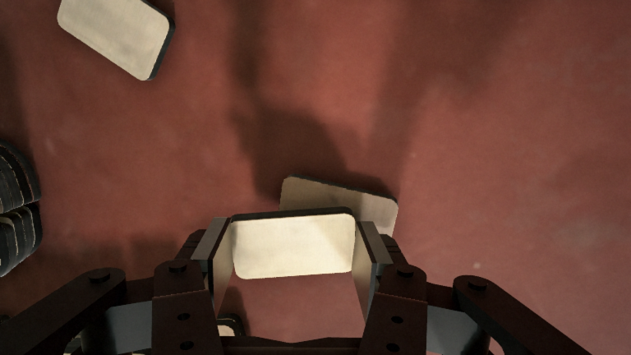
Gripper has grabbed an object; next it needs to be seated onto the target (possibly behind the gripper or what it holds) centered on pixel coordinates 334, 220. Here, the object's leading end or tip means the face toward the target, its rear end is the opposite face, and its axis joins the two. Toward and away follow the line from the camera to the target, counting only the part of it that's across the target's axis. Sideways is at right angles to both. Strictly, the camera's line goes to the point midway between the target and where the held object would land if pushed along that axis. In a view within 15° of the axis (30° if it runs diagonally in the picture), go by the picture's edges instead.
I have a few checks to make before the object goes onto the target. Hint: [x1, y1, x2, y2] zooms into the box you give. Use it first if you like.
[130, 65, 420, 355]
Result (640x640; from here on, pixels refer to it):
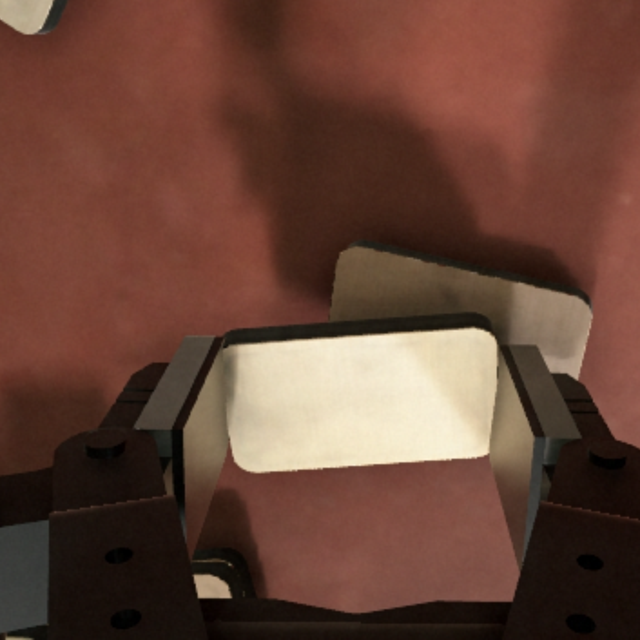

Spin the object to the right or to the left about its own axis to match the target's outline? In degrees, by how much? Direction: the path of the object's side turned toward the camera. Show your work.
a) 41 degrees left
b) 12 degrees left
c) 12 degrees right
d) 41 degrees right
Across its leading end, its midline runs from [227, 395] to [495, 376]
Matched to the target, that would run from [225, 374] to [492, 398]
So it's rolled about 12° to the left
Final answer: c

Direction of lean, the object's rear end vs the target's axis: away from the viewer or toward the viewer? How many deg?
6 degrees away

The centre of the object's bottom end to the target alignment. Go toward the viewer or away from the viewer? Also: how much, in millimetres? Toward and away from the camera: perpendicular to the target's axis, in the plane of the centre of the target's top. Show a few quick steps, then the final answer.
Leading end at [361, 386], target at [450, 342]
Gap along the axis ≈ 11.5 mm
Pushed straight on, it lands at [378, 361]
Its miss has a component of 54.3 px away from the viewer
Scale that way ≈ 4.83 px/mm
Offset = 54.3 / 4.83 = 11.2 mm
Final answer: 11.2 mm toward

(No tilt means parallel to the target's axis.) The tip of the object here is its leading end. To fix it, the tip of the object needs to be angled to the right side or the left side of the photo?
It needs to be angled to the right side.

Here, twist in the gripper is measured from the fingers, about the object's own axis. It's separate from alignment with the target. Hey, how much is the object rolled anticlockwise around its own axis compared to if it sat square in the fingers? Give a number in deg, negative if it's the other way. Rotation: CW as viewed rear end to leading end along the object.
7
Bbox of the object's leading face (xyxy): [213, 309, 496, 456]
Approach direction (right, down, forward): [0.23, -0.26, 0.94]
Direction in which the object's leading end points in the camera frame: [-0.03, -0.50, 0.87]
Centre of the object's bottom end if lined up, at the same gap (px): [438, 366]
